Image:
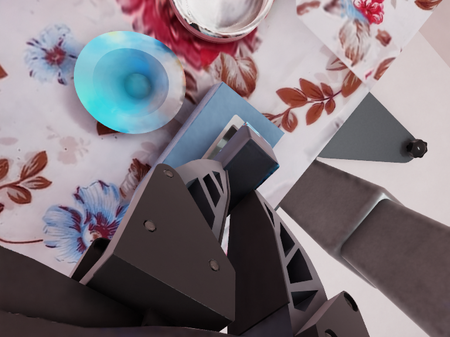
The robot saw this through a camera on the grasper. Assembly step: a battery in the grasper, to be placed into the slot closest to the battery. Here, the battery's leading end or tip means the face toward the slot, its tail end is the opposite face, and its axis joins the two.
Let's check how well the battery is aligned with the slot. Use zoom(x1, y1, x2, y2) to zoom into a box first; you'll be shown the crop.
zoom(140, 90, 320, 270)
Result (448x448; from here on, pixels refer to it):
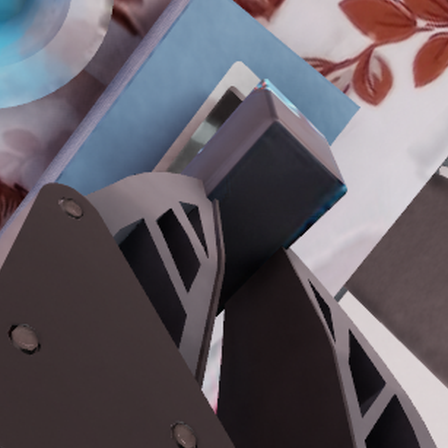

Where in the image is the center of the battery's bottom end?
(228, 181)

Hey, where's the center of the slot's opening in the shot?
(204, 195)

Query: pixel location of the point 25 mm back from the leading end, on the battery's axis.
(234, 238)

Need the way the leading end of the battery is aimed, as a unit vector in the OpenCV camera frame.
[-0.02, -0.42, 0.91]

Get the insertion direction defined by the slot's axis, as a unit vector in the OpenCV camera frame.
[-0.17, -0.22, 0.96]

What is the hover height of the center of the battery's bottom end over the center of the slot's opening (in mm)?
9.3 mm

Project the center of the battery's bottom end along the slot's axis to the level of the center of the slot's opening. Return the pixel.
(220, 173)

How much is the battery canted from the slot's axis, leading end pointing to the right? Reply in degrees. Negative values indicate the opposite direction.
9

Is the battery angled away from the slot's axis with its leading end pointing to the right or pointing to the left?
Right

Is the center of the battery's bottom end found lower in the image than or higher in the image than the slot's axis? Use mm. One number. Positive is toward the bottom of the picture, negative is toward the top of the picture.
-5.0

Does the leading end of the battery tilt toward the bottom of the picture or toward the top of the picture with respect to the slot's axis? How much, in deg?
Up, 12°

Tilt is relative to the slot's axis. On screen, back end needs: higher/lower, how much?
Higher, 12°
